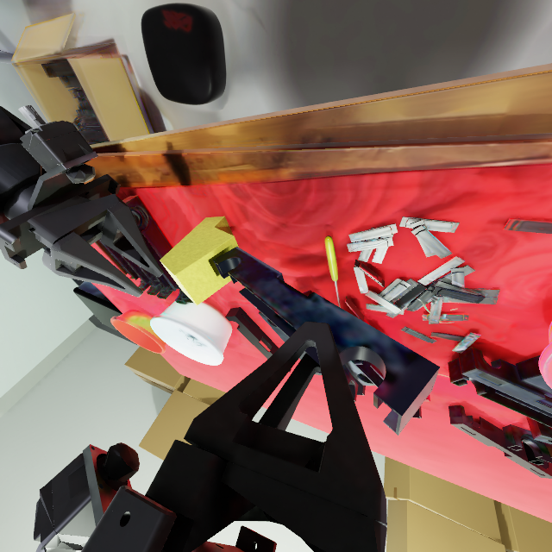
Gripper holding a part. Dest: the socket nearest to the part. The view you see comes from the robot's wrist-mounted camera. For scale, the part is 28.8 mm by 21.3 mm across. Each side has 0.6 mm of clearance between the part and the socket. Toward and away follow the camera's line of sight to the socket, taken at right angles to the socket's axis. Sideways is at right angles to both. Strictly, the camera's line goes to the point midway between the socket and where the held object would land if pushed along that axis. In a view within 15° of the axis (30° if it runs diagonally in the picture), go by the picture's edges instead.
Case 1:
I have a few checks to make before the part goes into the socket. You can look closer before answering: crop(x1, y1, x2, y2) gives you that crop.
crop(190, 200, 310, 320)
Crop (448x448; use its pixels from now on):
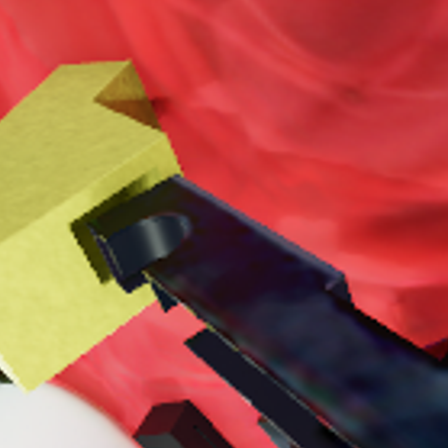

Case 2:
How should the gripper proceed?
Tilt the part's tail end 3 degrees toward the top of the picture and 4 degrees away from the viewer, pivoting on its leading end. Roll it 2 degrees anticlockwise, as seen from its tail end. Move the part 1.9 mm toward the bottom of the picture and 3.4 mm toward the viewer. Then guide it straight in.

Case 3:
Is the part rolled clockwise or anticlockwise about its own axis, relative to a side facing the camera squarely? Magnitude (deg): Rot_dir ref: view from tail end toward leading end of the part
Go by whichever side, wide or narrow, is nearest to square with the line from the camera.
25 degrees clockwise

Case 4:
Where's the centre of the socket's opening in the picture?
(129, 226)

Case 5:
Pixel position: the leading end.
(146, 229)

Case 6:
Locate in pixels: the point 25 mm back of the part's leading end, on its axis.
(188, 259)

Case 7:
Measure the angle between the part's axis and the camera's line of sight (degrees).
32

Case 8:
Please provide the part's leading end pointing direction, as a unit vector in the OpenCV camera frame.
[-0.58, -0.37, 0.72]

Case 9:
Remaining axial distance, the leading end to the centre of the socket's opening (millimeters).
2.7 mm

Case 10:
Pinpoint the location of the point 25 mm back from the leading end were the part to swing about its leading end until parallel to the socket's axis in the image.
(195, 258)

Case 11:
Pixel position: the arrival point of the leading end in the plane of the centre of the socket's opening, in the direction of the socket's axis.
(141, 226)
